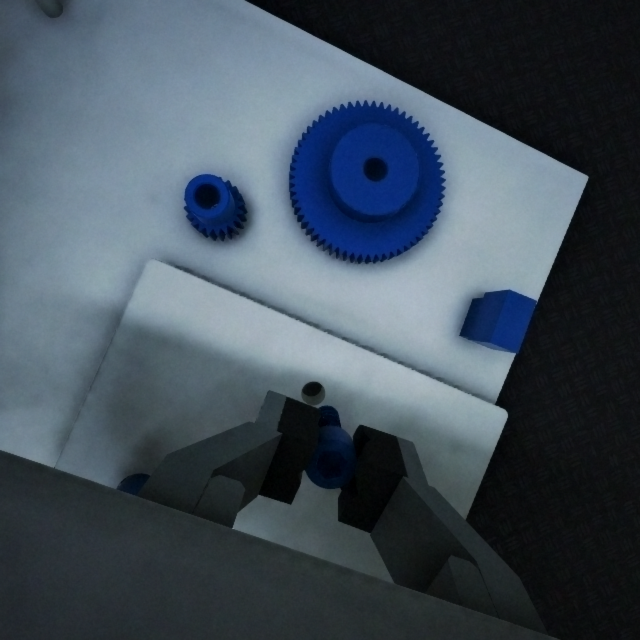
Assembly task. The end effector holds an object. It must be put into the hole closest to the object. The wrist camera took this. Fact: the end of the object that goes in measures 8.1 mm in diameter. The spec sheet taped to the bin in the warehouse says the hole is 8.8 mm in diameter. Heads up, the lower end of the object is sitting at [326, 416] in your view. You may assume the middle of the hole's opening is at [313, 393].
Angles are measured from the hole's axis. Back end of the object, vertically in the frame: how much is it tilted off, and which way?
6°, down

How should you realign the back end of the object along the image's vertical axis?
Tilt it up

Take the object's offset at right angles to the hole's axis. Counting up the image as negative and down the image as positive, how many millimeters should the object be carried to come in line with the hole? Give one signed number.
-3.1 mm

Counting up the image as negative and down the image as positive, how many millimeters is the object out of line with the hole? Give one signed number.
+3.1 mm

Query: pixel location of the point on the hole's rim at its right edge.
[325, 393]

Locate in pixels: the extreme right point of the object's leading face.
[339, 416]

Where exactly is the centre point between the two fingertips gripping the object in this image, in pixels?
[330, 433]

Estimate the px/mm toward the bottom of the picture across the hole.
2.6

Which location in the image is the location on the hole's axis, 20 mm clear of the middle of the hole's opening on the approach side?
[317, 408]

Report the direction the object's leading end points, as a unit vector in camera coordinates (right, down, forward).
[-0.02, -0.11, 0.99]

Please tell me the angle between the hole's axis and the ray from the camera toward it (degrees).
14

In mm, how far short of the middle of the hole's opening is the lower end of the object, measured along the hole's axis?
Can't tell exactly when looking along the axis: about 8 to 21 mm. A look from the side would help.

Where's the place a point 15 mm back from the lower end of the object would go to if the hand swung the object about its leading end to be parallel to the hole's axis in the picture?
[331, 433]

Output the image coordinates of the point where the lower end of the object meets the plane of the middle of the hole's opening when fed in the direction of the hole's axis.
[320, 401]

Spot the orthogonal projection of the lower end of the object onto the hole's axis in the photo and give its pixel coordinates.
[317, 407]
